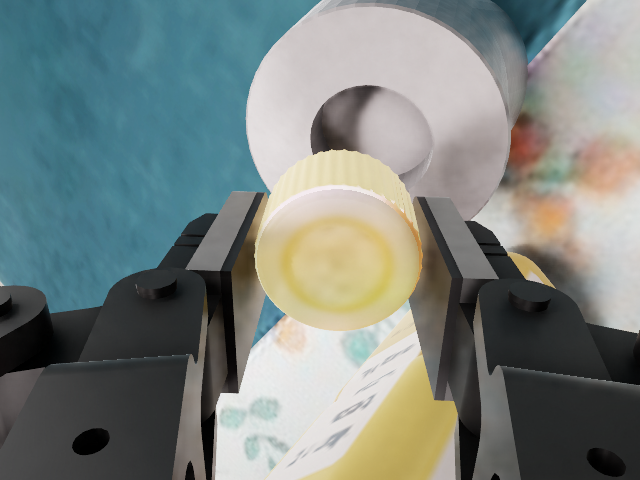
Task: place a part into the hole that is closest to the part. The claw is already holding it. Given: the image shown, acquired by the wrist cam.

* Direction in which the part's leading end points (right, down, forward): [0.06, -0.45, 0.89]
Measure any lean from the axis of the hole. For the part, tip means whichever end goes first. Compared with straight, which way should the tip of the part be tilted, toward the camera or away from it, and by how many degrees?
Toward the camera, 13.4°
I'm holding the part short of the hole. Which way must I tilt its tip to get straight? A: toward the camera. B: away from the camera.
A
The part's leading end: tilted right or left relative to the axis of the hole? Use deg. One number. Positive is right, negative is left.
-7.7
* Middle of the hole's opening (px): [369, 145]
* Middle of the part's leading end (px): [339, 220]
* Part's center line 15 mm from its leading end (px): [337, 254]
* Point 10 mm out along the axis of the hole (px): [362, 164]
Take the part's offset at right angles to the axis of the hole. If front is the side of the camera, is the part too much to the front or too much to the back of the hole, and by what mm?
Too much to the back, 1.8 mm.
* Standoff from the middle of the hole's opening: 31.6 mm
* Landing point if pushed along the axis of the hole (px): [367, 151]
